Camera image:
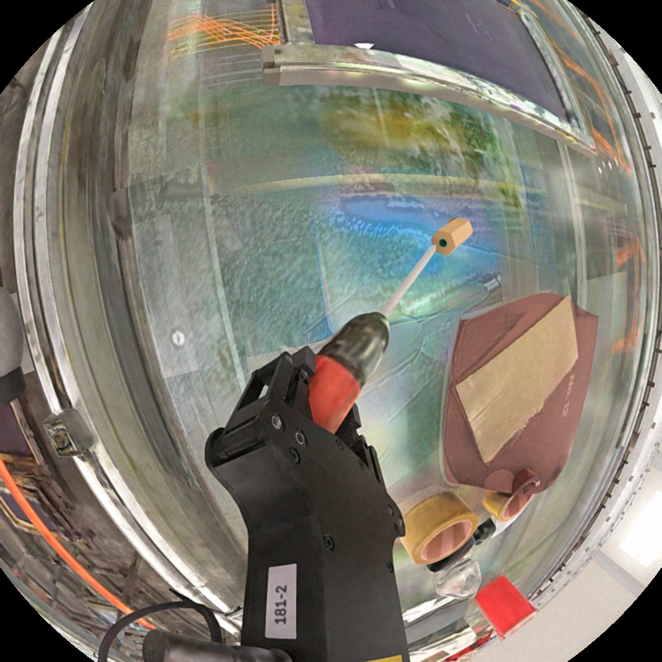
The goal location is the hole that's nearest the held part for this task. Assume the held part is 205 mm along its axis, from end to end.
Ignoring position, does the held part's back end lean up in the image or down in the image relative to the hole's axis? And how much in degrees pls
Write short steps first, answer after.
Leading end at [435, 245]
50 mm back along its center line: [410, 279]
If it were straight, that would be at [407, 265]
The difference has a component of 12.6 px down in the image
At about 1.26 px/mm, that's 12.6 / 1.26 = 10.0 mm
Its back end leans asin(10.0 / 50) = 12° that way, so its leading end points up in the image
Answer: 12° down
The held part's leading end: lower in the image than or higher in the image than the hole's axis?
Lower
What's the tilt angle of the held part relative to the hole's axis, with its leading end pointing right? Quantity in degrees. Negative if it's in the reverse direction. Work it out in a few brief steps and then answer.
Leading end at [435, 245]
50 mm back along its center line: [410, 279]
If it were straight, that would be at [407, 265]
The difference has a component of 4.9 px right
At about 1.36 px/mm, that's 4.9 / 1.36 = 3.6 mm
Its back end leans asin(3.6 / 50) = 4° that way, so its leading end points left
Answer: -4
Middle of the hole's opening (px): [442, 243]
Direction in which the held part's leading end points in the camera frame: [0.59, -0.68, 0.45]
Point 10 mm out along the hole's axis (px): [438, 246]
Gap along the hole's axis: 2.4 mm
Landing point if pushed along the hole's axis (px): [436, 244]
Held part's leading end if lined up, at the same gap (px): [441, 243]
